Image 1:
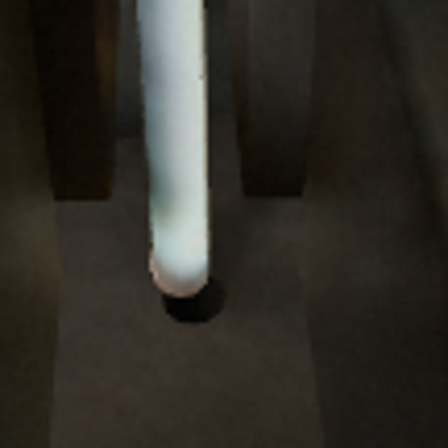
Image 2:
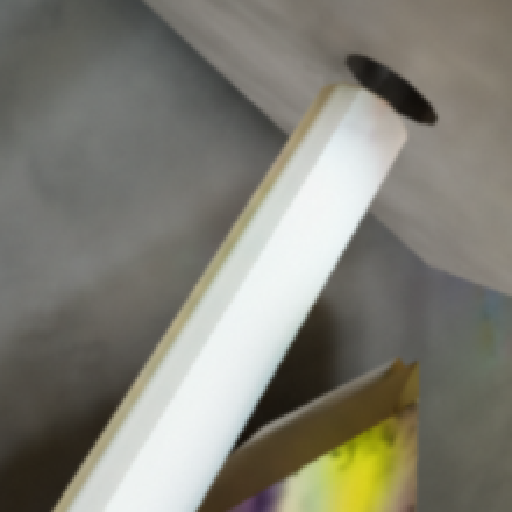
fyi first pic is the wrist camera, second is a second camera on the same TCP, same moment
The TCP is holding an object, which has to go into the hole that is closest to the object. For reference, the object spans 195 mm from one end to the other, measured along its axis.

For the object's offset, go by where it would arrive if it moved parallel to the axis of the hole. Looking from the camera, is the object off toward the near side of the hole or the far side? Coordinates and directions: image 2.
Far side
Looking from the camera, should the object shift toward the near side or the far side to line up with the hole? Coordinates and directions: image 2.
Near side
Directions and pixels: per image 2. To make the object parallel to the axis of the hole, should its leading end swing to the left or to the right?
Right
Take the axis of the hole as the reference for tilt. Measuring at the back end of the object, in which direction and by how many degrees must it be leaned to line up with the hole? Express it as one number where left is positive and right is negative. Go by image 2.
+4.8°
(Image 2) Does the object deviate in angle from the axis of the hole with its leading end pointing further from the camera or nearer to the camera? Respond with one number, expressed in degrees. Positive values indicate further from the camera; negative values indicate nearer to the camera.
+13.0
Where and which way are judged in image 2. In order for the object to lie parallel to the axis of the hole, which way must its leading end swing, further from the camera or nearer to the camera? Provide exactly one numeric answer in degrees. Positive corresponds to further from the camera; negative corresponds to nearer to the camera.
-13.0
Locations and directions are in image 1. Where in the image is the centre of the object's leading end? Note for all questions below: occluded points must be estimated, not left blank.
(180, 272)
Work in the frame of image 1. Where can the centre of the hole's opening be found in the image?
(194, 297)
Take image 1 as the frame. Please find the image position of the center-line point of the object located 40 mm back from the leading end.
(171, 64)
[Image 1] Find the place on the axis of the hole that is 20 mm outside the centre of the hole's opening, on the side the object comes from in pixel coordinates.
(176, 174)
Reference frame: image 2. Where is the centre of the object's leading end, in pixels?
(365, 110)
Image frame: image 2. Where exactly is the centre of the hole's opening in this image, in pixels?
(390, 89)
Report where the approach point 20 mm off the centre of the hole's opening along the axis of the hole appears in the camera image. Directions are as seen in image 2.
(233, 305)
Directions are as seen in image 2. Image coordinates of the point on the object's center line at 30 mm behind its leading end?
(158, 457)
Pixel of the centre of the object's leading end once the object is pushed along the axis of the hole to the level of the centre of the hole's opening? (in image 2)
(377, 94)
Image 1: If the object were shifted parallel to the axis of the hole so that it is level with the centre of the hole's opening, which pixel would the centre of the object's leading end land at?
(182, 282)
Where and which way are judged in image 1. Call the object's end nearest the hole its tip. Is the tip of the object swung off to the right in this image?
No.
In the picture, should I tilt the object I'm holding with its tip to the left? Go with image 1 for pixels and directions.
No
